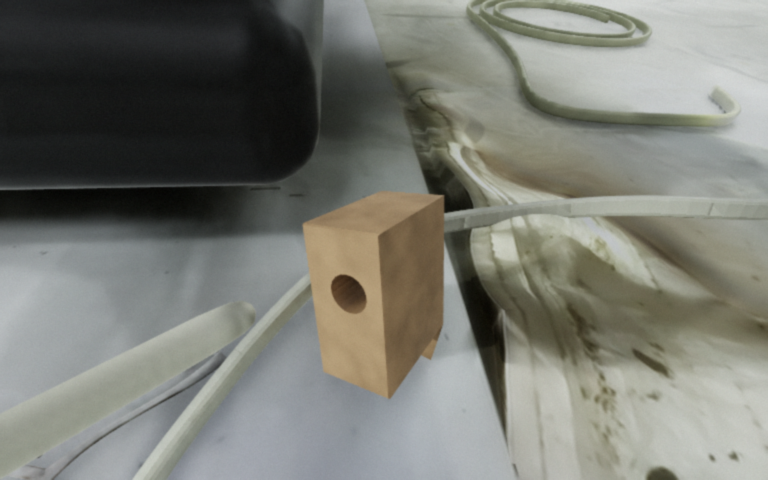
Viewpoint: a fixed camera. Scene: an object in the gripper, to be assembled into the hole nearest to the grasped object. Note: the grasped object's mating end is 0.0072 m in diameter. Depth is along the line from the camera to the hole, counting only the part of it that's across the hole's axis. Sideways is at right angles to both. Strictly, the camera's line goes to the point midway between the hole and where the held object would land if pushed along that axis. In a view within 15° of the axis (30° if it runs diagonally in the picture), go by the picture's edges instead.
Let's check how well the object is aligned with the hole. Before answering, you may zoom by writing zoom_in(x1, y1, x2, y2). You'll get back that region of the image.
zoom_in(30, 80, 410, 460)
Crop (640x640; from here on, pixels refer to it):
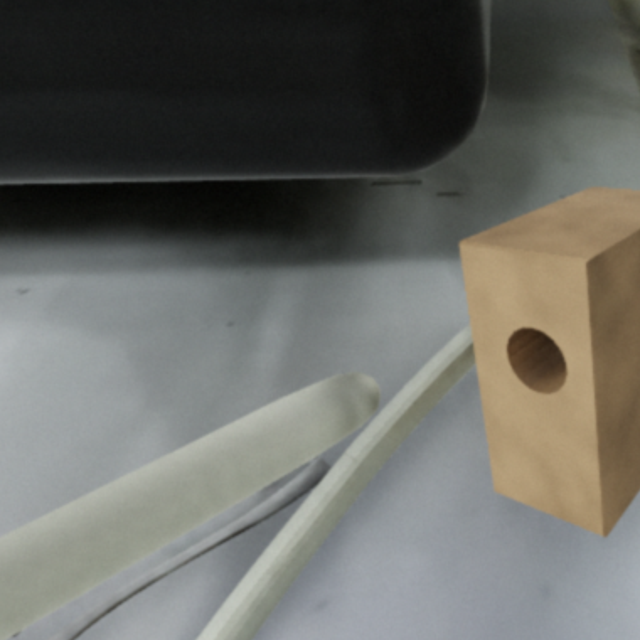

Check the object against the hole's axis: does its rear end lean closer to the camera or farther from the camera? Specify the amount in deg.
farther, 8.0 deg

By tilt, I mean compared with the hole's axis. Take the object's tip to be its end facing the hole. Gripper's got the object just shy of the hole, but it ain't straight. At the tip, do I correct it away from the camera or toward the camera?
Away

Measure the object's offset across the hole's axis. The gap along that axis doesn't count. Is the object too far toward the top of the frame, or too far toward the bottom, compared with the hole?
Too far toward the top

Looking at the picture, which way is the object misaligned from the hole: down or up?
Up

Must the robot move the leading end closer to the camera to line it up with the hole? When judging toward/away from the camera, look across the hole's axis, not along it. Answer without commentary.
yes

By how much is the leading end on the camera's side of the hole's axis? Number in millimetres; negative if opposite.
-2.3
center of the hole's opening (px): [536, 361]
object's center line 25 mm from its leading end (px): [110, 529]
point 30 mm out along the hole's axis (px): [360, 495]
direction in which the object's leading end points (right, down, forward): [0.62, -0.34, 0.71]
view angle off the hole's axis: 46.9 deg
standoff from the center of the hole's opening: 21.2 mm
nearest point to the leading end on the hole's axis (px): [425, 445]
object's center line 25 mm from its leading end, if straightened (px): [122, 537]
